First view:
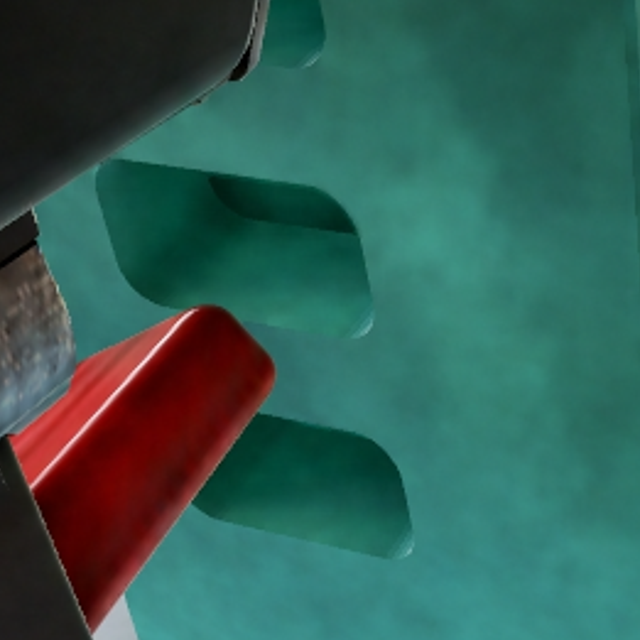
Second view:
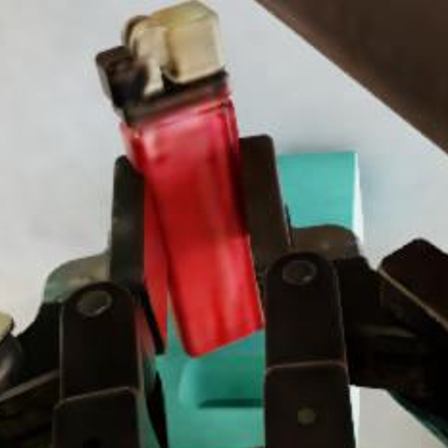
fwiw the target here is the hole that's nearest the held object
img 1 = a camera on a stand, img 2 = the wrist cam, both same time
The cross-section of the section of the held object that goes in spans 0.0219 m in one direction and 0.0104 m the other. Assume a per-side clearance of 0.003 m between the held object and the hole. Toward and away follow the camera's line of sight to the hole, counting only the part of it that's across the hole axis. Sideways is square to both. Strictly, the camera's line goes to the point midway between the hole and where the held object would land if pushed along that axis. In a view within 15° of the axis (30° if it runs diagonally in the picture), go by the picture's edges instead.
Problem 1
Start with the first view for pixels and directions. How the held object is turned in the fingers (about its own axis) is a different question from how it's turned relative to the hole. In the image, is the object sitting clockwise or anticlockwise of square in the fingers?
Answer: anticlockwise
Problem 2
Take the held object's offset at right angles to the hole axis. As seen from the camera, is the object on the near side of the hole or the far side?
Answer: far
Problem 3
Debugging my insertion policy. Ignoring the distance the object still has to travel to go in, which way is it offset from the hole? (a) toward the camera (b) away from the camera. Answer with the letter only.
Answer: b
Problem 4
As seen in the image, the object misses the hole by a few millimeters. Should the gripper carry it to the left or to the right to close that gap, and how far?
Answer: To the left, 3.8 mm
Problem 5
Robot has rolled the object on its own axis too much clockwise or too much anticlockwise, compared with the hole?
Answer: anticlockwise
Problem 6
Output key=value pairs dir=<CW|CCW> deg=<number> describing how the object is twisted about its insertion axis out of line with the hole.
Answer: dir=CCW deg=32
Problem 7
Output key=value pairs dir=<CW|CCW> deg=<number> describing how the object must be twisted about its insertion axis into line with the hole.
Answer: dir=CW deg=32
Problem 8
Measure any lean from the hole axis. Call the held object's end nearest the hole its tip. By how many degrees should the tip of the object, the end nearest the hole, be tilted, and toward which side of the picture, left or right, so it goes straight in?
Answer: 4° to the right
